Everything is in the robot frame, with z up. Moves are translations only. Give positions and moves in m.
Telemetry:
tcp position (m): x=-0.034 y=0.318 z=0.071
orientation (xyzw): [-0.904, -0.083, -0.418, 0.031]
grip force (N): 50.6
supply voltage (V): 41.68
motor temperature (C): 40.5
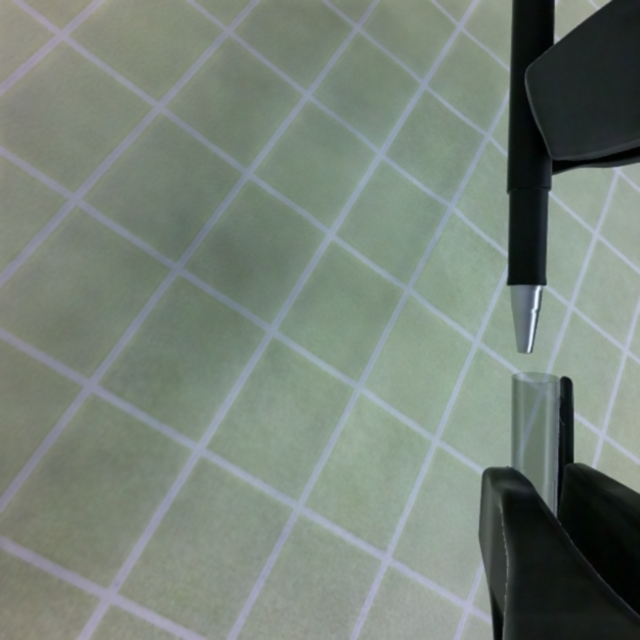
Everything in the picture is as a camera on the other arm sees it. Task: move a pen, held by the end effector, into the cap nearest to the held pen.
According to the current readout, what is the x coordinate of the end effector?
-0.034 m

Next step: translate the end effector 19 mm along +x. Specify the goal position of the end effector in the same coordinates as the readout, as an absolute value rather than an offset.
x=-0.015 y=0.318 z=0.071
